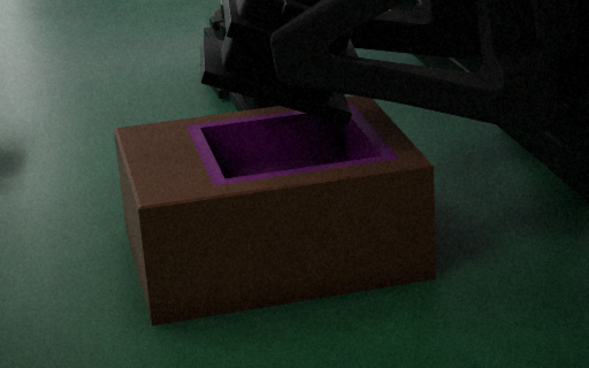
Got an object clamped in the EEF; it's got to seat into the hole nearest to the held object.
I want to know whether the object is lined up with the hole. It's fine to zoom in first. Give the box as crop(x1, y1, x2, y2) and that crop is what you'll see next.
crop(100, 0, 440, 340)
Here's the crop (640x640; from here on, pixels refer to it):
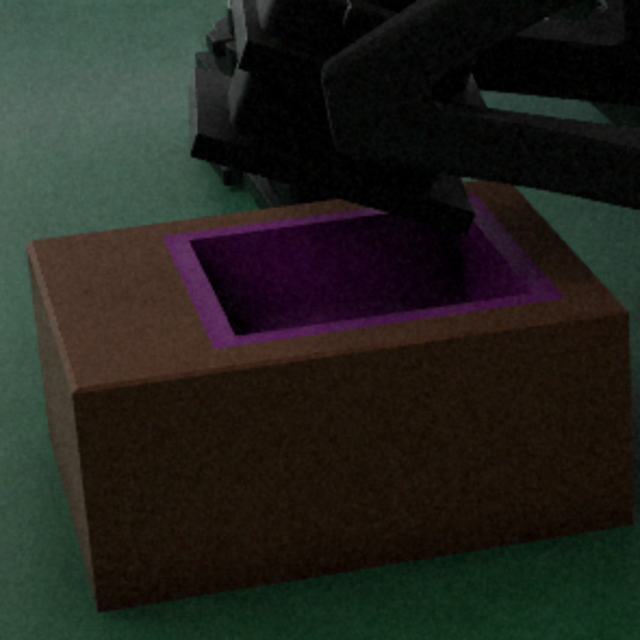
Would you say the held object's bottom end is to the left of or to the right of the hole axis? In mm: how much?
left, 4 mm
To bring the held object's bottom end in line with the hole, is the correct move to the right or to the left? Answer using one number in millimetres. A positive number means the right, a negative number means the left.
4
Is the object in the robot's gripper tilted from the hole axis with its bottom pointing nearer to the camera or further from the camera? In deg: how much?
nearer, 3°
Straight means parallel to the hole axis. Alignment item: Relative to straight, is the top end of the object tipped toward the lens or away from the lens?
The top end is tipped 3° away from the lens.
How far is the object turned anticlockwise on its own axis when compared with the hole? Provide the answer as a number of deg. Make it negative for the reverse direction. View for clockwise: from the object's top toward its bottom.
-9
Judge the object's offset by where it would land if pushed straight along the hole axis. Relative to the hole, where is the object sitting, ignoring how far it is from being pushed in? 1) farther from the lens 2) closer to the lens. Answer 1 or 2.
1
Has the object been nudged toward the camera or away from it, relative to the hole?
Away from it
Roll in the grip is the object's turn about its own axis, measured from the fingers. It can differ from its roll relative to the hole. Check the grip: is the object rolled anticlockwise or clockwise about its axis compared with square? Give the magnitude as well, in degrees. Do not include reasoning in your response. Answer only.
clockwise, 9°
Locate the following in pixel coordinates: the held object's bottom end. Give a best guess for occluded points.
(322, 159)
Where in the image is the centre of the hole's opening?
(354, 265)
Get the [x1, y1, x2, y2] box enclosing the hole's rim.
[188, 203, 533, 336]
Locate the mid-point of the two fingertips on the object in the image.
(299, 66)
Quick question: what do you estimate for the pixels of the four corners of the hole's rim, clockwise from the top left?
(188, 240), (458, 203), (533, 293), (235, 336)
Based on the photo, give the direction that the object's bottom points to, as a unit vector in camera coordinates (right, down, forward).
[-0.31, 0.90, 0.32]
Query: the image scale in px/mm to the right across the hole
6.2
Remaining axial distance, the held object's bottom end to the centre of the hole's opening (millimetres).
18 mm
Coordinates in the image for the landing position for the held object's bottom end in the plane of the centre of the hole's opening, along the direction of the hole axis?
(329, 262)
